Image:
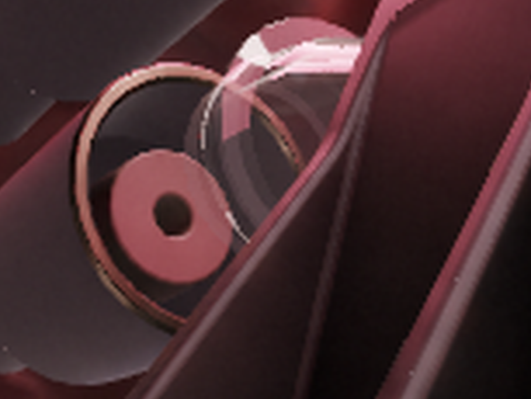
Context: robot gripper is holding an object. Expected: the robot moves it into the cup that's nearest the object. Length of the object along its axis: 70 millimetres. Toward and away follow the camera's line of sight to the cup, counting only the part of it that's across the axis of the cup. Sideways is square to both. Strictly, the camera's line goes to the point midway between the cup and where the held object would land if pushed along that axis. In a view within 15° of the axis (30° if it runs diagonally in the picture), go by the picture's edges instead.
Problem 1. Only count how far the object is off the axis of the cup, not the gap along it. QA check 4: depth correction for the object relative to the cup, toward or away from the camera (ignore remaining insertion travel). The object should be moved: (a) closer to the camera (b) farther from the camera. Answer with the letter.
a
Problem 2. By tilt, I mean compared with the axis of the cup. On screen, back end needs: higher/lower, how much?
Higher, 4°
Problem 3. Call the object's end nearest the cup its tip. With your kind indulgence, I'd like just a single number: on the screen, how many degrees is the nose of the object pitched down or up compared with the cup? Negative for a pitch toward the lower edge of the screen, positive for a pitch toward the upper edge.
+4°
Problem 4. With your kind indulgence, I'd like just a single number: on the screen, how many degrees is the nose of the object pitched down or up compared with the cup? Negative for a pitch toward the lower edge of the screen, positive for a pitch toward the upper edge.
+4°
